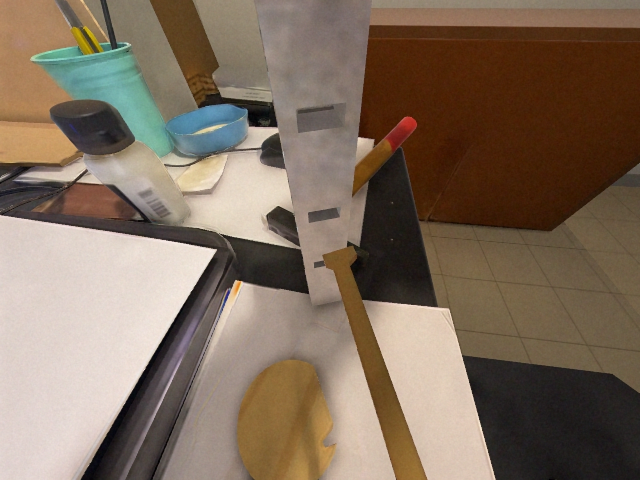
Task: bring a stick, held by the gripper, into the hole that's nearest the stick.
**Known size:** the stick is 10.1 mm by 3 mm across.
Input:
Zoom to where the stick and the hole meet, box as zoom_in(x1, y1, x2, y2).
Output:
zoom_in(200, 120, 470, 390)
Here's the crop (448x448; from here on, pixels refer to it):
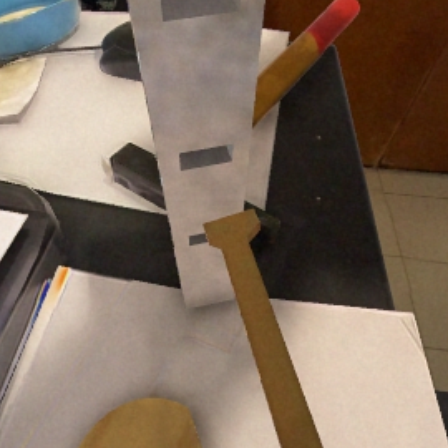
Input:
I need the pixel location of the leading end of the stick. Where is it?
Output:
(228, 219)
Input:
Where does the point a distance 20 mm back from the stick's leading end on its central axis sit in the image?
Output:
(264, 323)
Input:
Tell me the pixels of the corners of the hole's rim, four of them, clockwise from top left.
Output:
(178, 153), (233, 143), (232, 161), (180, 170)
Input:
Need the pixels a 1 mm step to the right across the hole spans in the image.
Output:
4.3
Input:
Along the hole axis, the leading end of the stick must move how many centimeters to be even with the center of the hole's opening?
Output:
2.13 cm
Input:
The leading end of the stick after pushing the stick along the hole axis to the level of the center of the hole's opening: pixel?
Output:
(204, 144)
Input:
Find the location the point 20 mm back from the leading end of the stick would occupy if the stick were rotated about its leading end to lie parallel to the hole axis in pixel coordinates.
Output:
(262, 324)
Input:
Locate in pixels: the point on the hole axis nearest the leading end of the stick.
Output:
(229, 232)
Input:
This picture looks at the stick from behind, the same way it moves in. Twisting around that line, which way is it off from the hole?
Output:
Counterclockwise.
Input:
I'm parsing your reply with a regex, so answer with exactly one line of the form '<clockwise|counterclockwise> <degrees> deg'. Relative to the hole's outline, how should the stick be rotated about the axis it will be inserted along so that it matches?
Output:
clockwise 9 deg
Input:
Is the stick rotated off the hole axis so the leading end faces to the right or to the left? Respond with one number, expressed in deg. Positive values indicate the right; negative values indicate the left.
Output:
-1
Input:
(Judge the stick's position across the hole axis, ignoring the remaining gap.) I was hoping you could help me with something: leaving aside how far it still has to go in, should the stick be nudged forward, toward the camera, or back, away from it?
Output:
back
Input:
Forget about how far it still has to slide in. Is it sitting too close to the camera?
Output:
Yes
